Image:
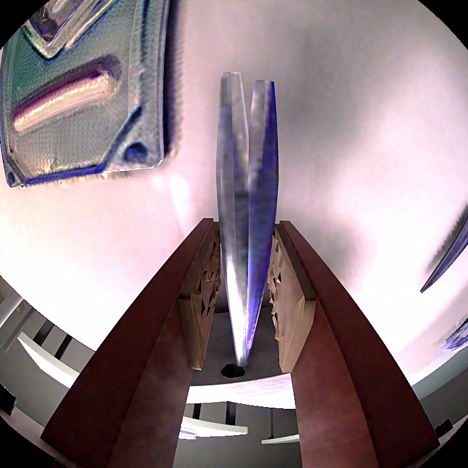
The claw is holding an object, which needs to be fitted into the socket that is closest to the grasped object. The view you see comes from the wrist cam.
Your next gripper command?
Swing the object's tail end 4° towards the camera, pivoting on its leading end. Shift the object 5 mm left and 4 mm towards the camera. Then push it straight in.
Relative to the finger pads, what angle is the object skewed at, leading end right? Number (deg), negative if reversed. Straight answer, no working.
1
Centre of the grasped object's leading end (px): [242, 364]
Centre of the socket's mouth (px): [232, 370]
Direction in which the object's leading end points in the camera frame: [0.01, 0.91, 0.41]
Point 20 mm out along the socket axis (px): [231, 354]
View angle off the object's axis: 30°
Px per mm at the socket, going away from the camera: 1.6
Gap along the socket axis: 0 mm
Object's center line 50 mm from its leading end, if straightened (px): [244, 307]
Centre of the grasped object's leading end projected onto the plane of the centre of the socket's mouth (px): [242, 364]
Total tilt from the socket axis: 4°
